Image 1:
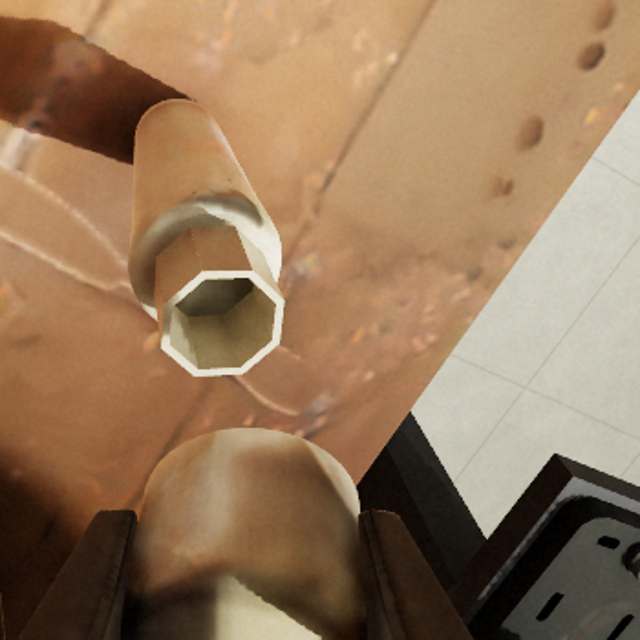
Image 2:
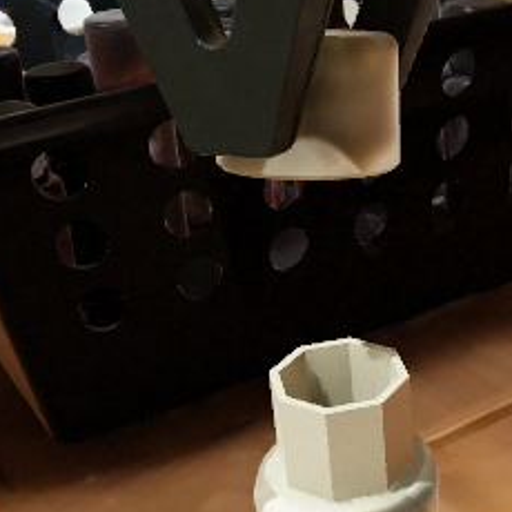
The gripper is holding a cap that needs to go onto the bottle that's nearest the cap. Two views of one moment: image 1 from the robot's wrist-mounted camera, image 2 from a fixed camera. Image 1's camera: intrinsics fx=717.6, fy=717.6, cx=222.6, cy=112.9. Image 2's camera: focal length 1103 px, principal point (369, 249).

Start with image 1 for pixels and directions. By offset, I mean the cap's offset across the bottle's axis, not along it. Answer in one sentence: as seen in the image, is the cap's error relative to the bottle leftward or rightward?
Its error is leftward.
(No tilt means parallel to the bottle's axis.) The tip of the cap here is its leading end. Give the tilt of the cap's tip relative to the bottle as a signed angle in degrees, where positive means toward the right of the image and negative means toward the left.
+14.6°
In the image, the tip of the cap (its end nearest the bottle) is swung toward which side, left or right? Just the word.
right
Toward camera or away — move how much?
2.9 mm toward the camera.
